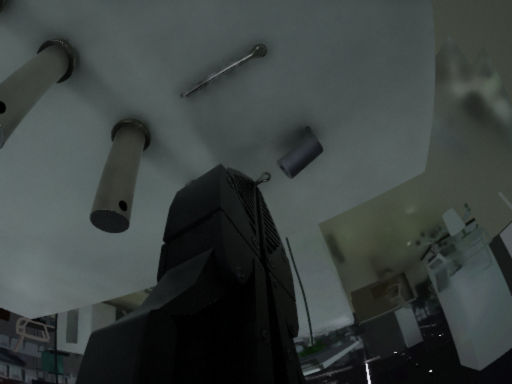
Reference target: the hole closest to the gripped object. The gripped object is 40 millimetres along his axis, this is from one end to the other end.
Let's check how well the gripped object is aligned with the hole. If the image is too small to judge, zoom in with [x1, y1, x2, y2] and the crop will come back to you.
[210, 100, 310, 200]
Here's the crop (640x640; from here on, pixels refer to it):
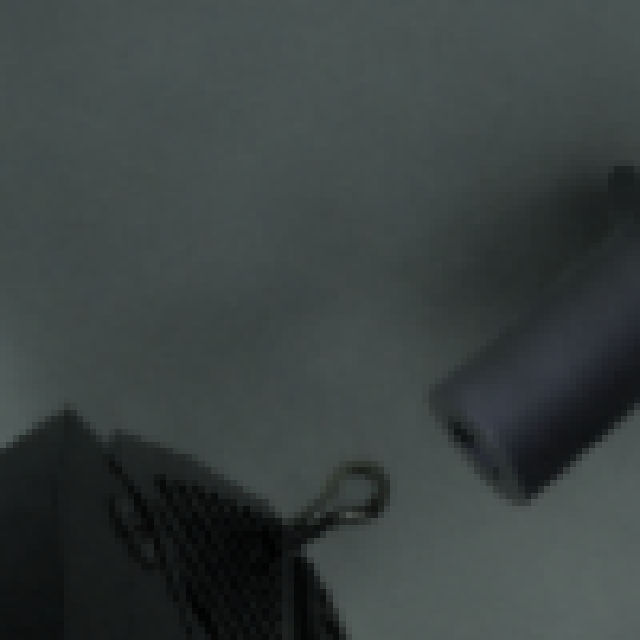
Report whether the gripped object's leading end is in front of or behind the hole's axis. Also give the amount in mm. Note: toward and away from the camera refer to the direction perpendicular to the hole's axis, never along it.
Unclear from this view: somewhere between 8.0 mm in front and 5.0 mm behind. A closer look or another angle would help.
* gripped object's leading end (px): [385, 471]
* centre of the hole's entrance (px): [475, 448]
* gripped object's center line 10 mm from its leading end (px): [302, 528]
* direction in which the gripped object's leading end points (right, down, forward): [0.82, -0.57, 0.04]
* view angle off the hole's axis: 78°
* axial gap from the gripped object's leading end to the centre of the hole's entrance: 8.6 mm
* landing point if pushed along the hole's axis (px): [449, 417]
